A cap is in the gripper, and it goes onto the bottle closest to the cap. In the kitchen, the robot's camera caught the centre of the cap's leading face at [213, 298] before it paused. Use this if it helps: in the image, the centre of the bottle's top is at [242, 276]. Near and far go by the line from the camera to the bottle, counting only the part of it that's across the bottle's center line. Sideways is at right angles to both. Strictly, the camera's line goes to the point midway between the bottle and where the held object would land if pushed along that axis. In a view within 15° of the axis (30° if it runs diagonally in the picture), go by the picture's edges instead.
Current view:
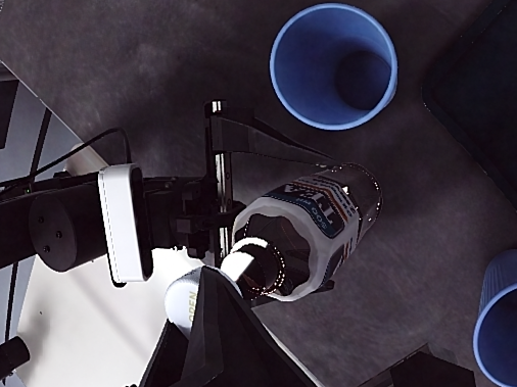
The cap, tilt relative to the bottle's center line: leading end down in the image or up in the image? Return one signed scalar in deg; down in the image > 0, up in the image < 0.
0
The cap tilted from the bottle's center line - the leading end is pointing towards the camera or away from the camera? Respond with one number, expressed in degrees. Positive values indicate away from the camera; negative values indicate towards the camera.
0
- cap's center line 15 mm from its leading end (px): [192, 314]
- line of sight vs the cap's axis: 43°
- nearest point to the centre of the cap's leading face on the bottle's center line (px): [212, 298]
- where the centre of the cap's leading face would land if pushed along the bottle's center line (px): [242, 277]
